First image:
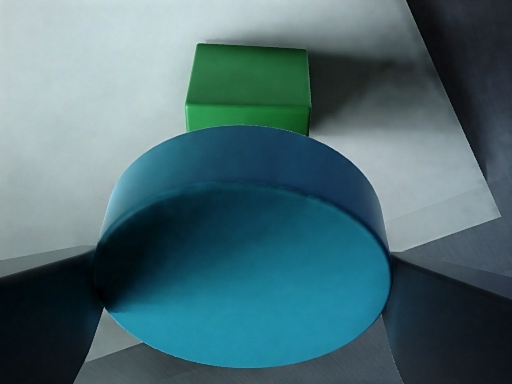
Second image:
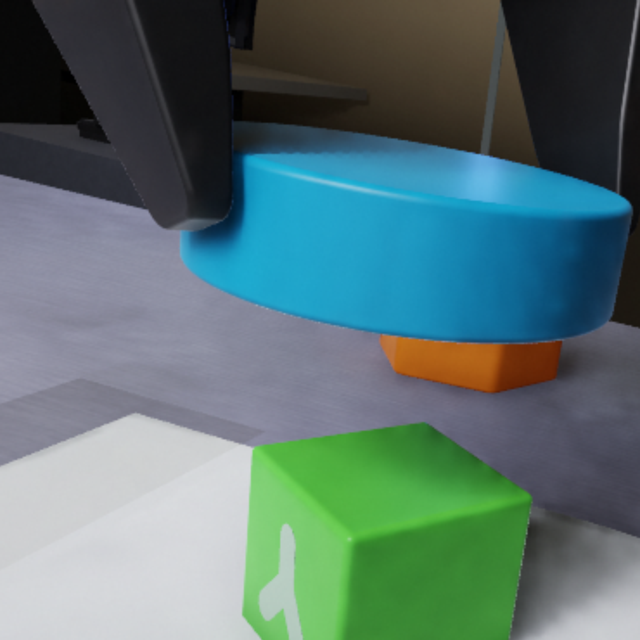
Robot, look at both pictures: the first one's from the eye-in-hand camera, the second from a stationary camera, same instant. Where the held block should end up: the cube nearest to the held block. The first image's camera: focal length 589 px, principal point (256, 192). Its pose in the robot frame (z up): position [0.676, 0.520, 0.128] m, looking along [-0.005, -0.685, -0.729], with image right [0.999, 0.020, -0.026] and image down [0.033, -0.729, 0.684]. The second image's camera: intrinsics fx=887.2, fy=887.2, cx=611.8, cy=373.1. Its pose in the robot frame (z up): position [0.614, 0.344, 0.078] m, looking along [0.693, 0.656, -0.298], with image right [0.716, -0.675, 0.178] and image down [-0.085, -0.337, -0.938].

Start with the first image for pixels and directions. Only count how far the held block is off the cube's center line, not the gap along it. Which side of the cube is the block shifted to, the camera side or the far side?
The camera side, 2.3 mm.
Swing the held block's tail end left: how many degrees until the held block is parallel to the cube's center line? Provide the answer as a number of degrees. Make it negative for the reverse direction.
1
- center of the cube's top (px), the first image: (247, 155)
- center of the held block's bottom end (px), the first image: (245, 231)
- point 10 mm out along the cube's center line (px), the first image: (245, 186)
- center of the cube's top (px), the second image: (393, 469)
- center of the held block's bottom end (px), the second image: (408, 278)
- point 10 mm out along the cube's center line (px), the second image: (401, 398)
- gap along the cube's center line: 25.2 mm
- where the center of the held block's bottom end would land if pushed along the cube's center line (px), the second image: (388, 462)
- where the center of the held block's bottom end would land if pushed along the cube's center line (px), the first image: (249, 147)
